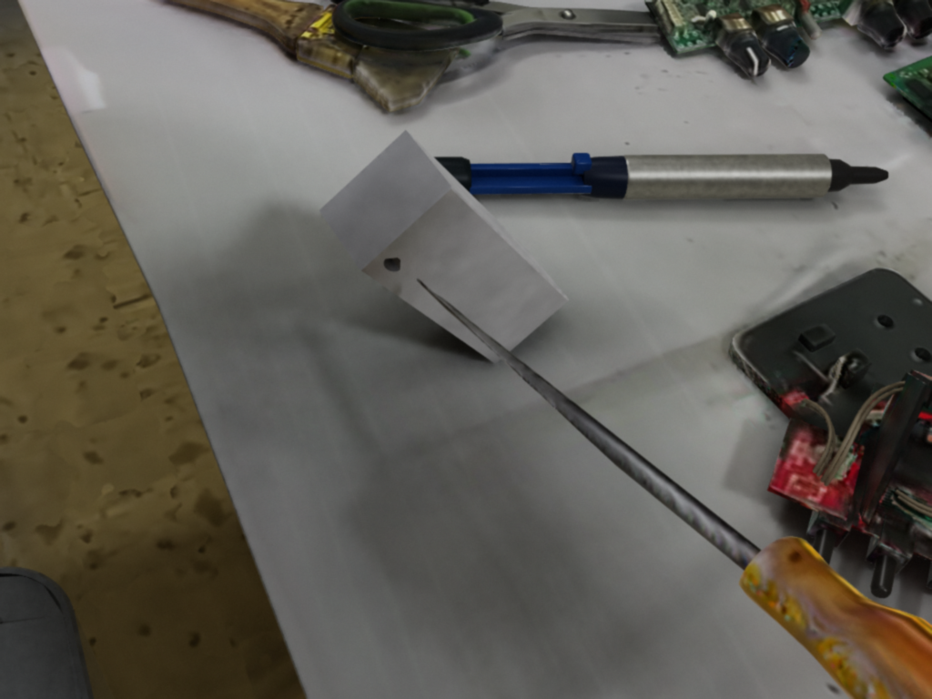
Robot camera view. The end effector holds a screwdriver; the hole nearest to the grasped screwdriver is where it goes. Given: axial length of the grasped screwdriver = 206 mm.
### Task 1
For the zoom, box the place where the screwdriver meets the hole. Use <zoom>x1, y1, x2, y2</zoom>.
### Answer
<zoom>340, 240, 480, 380</zoom>
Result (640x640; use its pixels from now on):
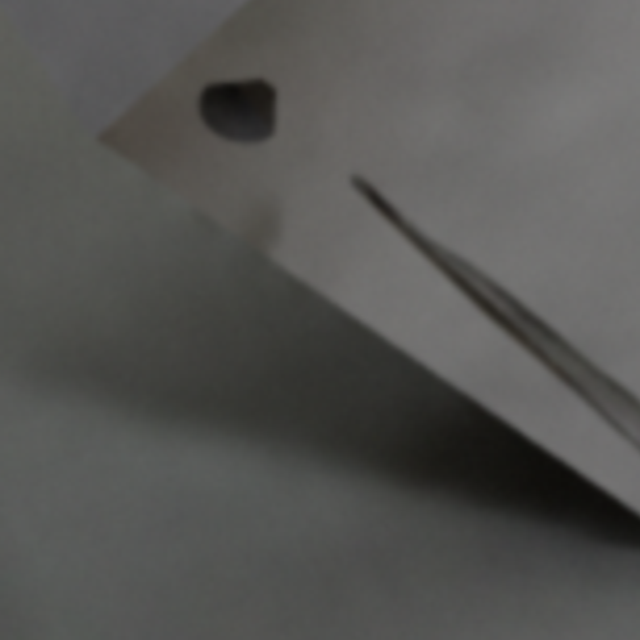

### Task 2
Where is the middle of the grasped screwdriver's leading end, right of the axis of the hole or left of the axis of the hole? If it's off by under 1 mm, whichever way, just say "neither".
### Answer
Right

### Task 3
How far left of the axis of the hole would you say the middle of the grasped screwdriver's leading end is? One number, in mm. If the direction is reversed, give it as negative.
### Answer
-3.0
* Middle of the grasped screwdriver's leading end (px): (361, 186)

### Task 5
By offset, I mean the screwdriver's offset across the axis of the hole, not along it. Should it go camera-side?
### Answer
Yes.

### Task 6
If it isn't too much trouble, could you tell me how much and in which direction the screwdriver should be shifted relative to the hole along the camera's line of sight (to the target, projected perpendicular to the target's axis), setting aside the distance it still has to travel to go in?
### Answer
1.4 mm toward the camera
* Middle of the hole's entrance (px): (242, 108)
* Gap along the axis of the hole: 8.7 mm
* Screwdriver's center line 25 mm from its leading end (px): (584, 381)
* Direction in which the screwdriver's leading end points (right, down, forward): [-0.53, -0.48, 0.70]

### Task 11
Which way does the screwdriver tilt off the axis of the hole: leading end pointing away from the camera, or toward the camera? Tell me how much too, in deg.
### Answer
Away, 15 degrees

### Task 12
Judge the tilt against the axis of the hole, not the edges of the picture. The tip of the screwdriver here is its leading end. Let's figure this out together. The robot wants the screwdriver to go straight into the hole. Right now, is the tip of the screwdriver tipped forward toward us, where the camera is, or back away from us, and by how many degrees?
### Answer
Back away from us, 15 degrees.
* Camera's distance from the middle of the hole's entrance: 28.7 cm
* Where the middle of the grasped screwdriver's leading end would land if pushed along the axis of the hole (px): (291, 90)

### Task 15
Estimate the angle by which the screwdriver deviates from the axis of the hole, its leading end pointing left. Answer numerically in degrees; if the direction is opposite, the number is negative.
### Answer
8

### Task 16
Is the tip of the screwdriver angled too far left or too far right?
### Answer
Too far left
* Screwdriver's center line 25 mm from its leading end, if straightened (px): (576, 479)
